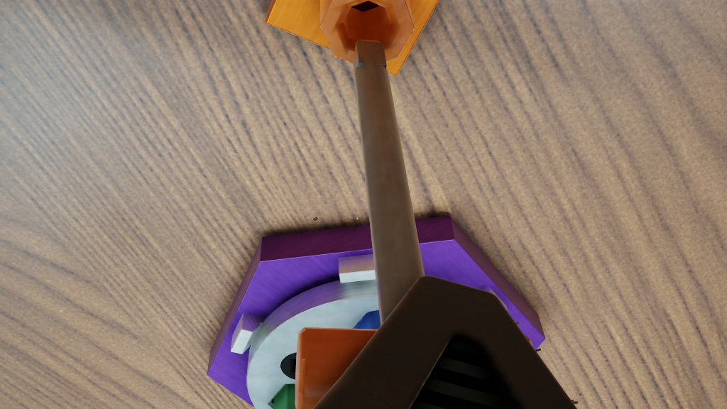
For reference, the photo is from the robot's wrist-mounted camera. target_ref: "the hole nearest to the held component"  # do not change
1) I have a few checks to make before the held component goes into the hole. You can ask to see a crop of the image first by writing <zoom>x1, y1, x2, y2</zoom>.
<zoom>310, 0, 440, 130</zoom>
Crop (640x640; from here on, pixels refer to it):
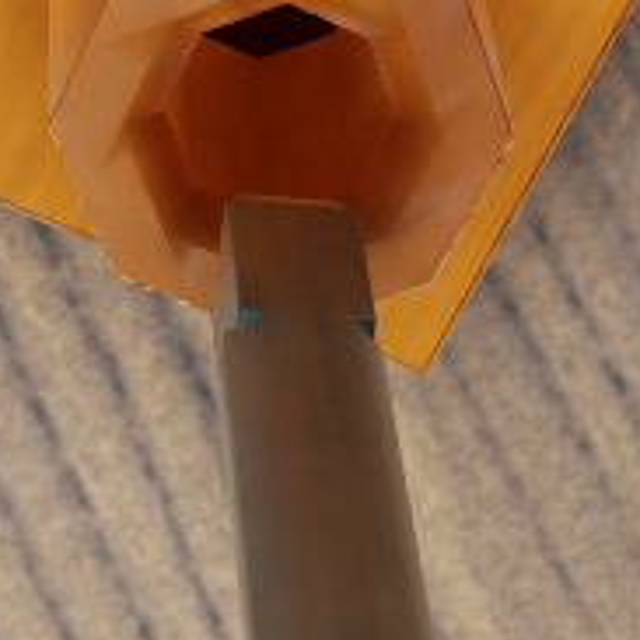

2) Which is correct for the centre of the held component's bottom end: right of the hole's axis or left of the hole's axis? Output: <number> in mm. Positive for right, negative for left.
-0.7

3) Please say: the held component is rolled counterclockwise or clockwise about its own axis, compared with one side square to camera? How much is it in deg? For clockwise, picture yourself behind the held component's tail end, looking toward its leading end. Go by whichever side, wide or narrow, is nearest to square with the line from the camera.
Clockwise, 14°

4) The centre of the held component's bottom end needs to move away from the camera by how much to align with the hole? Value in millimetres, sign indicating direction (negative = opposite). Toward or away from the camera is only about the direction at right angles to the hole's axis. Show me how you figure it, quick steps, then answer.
Leading end at (280,242), hole at (282,131)
Gap along the axis ≈ 3.2 mm
Pushed straight in, it lands at (278,217)
Its miss has a component of 85.5 px away from the camera
Scale that way ≈ 15.18 px/mm
Offset = 85.5 / 15.18 = 5.6 mm
So: -5.6
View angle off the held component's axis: 28°
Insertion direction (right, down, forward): [-0.04, -0.63, 0.77]
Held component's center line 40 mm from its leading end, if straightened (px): (316,604)
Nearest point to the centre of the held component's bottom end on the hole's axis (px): (284,155)
